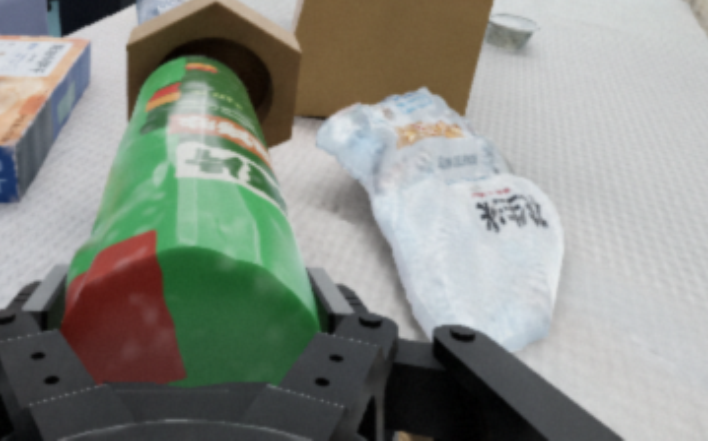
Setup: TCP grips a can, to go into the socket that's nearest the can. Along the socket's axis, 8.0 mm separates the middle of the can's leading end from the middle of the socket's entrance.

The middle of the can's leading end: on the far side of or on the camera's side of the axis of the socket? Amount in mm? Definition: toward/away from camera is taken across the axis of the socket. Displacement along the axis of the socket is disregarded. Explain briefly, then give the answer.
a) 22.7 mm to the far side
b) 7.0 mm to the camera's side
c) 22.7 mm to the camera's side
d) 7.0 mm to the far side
Leading end at [193, 110], socket at [211, 94]
Gap along the axis ≈ 8.0 mm
Pushed straight in, it lands at [193, 104]
Its miss has a component of 10.2 px away from the camera
Scale that way ≈ 1.46 px/mm
Offset = 10.2 / 1.46 = 7.0 mm
Answer: d
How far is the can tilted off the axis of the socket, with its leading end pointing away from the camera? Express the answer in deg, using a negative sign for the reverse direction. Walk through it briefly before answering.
Leading end at [193, 110]
50 mm back along its center line: [192, 141]
If it were straight, that would be at [191, 158]
The difference has a component of 16.1 px towards the camera
At about 1.67 px/mm, that's 16.1 / 1.67 = 9.6 mm
Its tail end leans asin(9.6 / 50) = 11° that way, so its leading end points away from the camera
Answer: 11
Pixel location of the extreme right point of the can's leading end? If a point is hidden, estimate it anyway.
[251, 111]
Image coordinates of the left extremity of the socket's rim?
[150, 93]
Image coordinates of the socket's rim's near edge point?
[213, 37]
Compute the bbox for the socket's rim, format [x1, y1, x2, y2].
[150, 37, 272, 146]
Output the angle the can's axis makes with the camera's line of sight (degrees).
18°
